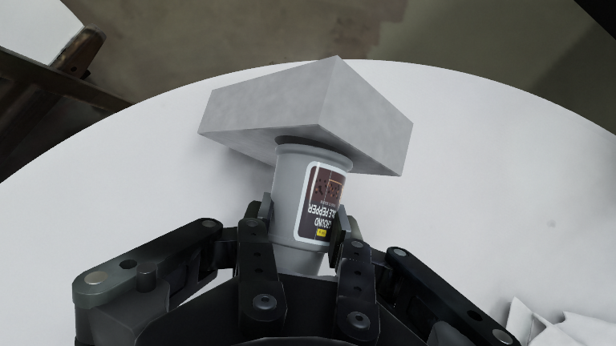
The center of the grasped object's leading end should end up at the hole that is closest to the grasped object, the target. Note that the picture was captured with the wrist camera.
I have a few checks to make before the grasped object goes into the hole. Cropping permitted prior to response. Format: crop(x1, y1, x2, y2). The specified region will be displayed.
crop(240, 80, 480, 320)
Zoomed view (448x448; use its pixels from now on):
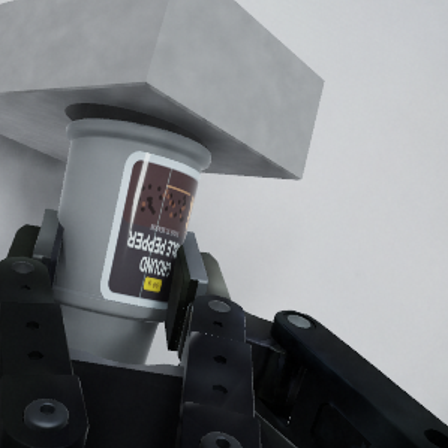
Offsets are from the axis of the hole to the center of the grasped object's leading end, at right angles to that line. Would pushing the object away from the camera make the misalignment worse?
No
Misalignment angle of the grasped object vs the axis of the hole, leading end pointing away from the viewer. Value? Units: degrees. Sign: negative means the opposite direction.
-1.3
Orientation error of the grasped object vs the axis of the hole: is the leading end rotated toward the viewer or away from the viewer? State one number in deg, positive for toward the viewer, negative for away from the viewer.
1.3
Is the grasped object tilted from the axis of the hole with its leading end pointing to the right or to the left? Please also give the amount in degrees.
3.1° left
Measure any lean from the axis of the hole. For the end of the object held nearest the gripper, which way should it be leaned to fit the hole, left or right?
left
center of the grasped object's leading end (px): (139, 140)
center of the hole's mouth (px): (135, 131)
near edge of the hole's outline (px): (140, 112)
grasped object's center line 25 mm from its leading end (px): (121, 219)
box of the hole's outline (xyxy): [65, 103, 206, 155]
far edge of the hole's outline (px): (131, 146)
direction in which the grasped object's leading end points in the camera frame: [0.22, -0.96, 0.15]
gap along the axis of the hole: 3.3 mm
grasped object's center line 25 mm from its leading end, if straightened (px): (117, 218)
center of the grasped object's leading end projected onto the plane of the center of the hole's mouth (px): (142, 129)
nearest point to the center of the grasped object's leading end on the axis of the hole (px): (132, 141)
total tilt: 3.4°
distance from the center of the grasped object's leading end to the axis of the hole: 4.9 mm
